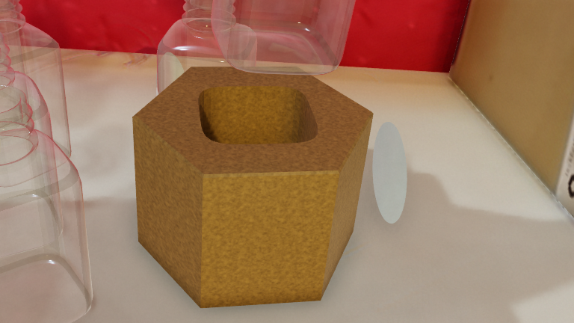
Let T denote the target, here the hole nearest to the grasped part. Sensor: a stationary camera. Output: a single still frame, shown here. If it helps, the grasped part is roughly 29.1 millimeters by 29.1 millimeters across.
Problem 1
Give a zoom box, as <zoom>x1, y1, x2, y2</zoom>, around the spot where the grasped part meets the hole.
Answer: <zoom>160, 0, 390, 230</zoom>
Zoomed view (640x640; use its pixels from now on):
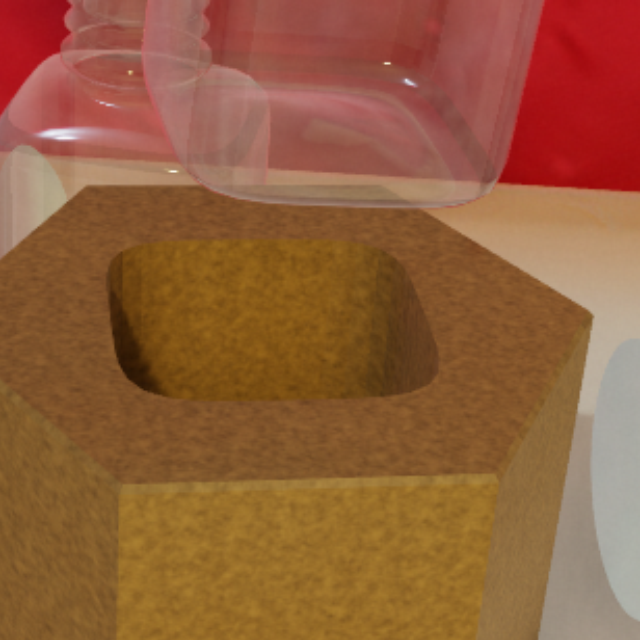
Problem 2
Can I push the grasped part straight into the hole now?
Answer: Not yet. Swing the grasped part's upper end 4.9 degrees left, pivoting on its bottom. Twist it 4.9 degrees clockwise, as seen from its upper end. Move the grasped part 3 mm left and 5 mm away from the camera. Then push it straight in.
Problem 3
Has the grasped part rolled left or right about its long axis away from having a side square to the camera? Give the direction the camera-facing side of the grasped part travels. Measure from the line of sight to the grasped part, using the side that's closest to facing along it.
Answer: right
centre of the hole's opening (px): [269, 314]
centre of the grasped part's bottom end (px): [313, 141]
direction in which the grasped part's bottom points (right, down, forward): [-0.17, 0.82, 0.55]
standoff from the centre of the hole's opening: 20 mm
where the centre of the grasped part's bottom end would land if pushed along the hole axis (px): [298, 341]
